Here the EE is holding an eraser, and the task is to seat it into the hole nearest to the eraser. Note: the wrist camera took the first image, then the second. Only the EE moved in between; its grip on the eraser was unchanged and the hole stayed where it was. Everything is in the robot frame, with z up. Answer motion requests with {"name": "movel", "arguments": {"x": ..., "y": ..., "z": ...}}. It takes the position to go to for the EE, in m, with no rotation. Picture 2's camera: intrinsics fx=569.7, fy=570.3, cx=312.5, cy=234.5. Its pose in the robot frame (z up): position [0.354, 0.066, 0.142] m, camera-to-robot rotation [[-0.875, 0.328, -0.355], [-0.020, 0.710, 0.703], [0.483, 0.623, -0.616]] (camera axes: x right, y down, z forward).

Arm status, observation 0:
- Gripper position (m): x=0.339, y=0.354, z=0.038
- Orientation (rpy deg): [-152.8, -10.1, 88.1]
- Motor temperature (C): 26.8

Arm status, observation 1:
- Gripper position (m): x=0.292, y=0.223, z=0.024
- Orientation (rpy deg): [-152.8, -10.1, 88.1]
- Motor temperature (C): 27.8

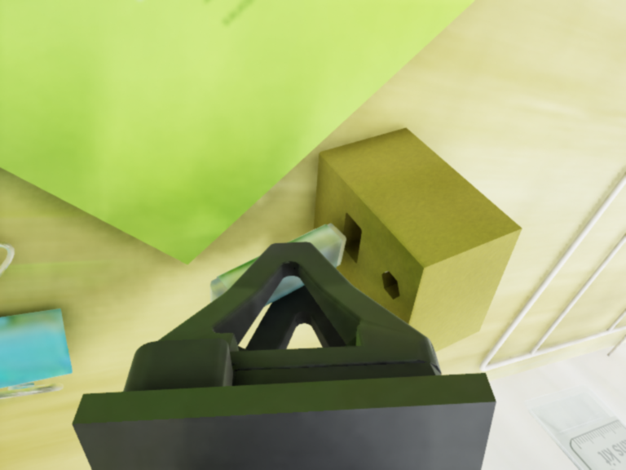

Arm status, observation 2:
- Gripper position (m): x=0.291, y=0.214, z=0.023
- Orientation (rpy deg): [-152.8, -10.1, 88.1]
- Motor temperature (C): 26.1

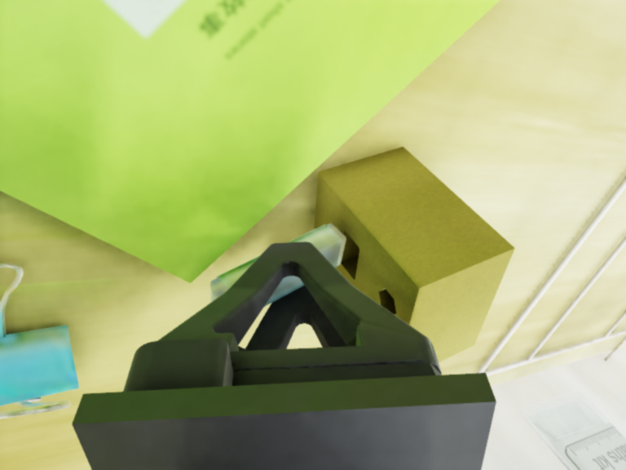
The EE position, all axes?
x=0.291, y=0.214, z=0.023
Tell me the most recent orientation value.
[-152.8, -10.1, 88.1]
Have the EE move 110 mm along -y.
{"name": "movel", "arguments": {"x": 0.291, "y": 0.104, "z": 0.023}}
